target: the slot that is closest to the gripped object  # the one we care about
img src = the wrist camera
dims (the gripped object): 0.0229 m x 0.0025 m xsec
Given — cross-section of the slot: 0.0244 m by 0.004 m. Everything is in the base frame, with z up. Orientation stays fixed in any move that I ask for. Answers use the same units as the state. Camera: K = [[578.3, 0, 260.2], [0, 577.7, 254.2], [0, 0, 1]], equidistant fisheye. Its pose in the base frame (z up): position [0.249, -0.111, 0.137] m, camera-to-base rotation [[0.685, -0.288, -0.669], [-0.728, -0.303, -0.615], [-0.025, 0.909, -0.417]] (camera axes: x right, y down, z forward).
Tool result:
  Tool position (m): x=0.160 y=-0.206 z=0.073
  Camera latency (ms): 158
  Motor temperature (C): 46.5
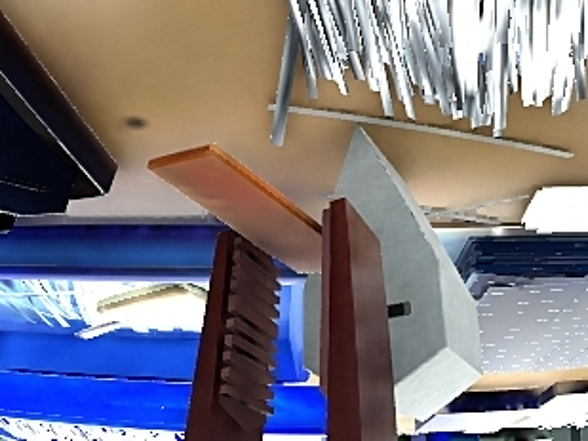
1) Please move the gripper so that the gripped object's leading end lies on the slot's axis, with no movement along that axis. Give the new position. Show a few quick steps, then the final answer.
Now at x=0.160 y=-0.206 z=0.073
Move by x=-0.004 y=0.001 z=0.004
x: 0.160 - 0.004 = 0.156
y: -0.206 + 0.001 = -0.205
z: 0.073 + 0.004 = 0.077
Answer: x=0.156 y=-0.205 z=0.077
